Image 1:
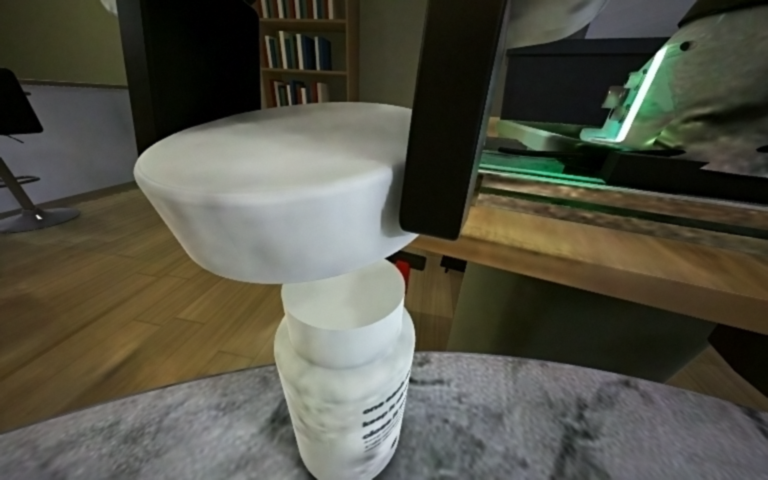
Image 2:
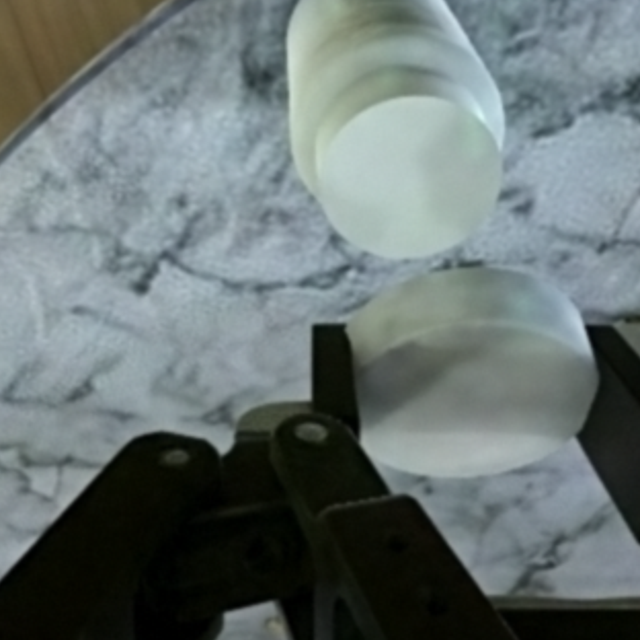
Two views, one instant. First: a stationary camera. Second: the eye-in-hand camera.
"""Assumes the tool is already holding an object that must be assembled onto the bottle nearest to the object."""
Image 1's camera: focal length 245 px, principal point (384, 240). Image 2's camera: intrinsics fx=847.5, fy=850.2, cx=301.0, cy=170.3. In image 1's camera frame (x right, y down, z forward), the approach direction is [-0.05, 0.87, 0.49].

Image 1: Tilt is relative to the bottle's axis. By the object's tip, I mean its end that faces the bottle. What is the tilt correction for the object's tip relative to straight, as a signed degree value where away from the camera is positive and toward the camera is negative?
-8.9°
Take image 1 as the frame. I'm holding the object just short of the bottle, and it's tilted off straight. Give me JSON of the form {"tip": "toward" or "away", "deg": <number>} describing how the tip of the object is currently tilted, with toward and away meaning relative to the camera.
{"tip": "away", "deg": 8.9}
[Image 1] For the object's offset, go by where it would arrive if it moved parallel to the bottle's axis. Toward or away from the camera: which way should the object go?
Away from the camera
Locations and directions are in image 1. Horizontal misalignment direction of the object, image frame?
left
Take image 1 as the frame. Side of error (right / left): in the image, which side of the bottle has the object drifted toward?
Left
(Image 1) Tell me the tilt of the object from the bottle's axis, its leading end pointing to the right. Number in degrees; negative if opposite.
6.9
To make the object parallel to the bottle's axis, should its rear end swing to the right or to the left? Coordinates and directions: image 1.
right
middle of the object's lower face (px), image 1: (319, 196)
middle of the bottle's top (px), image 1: (345, 281)
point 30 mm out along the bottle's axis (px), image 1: (342, 196)
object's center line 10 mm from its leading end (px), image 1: (307, 145)
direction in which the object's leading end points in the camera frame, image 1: [0.04, 0.77, 0.63]
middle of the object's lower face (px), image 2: (459, 351)
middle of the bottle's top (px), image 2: (410, 181)
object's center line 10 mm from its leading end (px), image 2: (467, 395)
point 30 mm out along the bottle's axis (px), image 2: (433, 257)
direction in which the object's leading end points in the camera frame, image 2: [-0.01, -0.63, 0.78]
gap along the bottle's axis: 36.3 mm
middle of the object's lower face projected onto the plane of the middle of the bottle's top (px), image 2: (428, 248)
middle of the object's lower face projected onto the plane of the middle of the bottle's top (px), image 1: (329, 322)
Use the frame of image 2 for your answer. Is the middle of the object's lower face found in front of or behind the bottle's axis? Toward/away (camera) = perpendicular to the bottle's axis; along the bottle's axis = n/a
behind
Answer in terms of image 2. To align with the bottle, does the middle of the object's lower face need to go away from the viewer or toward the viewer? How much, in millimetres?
18.1 mm toward
